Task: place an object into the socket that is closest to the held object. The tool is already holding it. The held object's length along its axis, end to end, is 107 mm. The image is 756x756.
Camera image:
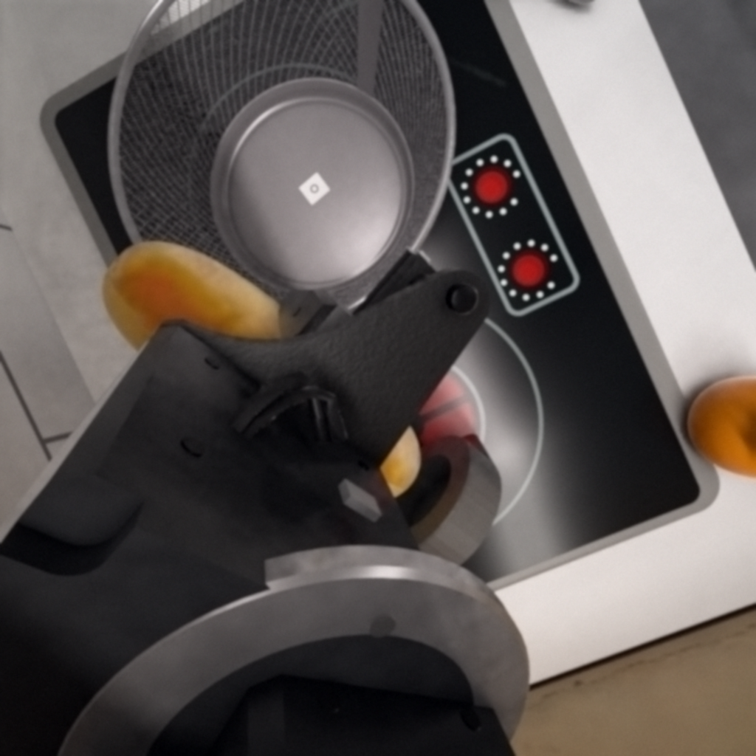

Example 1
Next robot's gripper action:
It's lined up and straight, so slide it straight in.
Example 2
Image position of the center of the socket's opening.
(419, 490)
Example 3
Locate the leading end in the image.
(407, 479)
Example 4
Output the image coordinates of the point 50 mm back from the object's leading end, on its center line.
(288, 389)
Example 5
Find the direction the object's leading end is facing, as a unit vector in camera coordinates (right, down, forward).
[0.74, 0.61, 0.28]
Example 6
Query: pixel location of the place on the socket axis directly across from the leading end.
(406, 480)
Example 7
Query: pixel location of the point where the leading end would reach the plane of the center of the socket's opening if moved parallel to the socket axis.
(420, 489)
